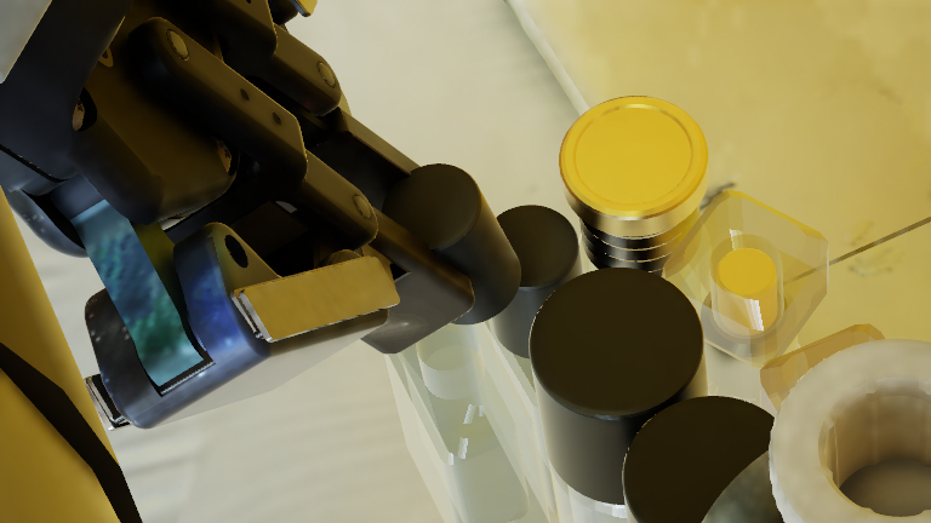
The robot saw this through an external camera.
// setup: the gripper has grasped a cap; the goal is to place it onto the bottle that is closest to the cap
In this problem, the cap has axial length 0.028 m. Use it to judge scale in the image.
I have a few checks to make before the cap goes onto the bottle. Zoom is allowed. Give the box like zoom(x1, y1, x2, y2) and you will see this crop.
zoom(370, 210, 610, 450)
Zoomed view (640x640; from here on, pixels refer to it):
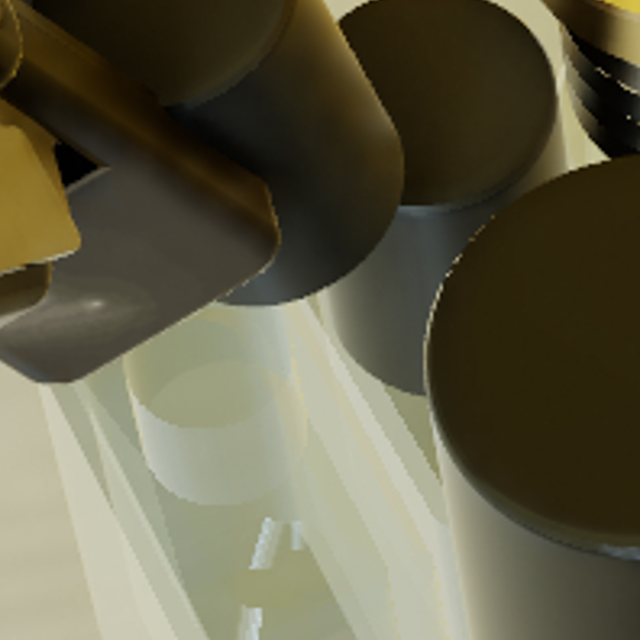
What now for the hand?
Swing the cap's top 11 deg to the right, pivoting on its leading end. Shift the cap 7.1 mm to the left. Then guide it straight on.
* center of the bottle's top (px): [208, 355]
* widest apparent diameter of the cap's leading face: 269 px
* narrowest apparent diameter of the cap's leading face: 219 px
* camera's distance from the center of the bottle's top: 64.4 cm
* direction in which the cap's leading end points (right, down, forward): [0.29, 0.50, 0.82]
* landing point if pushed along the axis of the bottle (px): [302, 331]
